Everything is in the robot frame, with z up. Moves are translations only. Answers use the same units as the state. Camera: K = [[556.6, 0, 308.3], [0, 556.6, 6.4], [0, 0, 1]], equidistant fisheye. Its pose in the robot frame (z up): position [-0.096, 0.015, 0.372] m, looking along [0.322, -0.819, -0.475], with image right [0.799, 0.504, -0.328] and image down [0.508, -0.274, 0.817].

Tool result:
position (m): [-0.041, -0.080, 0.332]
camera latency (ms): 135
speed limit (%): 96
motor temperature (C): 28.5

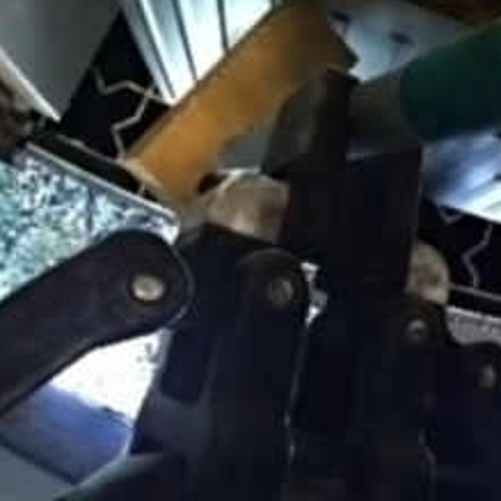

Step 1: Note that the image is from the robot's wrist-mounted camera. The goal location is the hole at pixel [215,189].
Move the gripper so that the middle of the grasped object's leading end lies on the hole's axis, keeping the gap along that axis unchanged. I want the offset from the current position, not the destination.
[0.012, 0.000, 0.006]
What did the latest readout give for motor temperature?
28.5 C
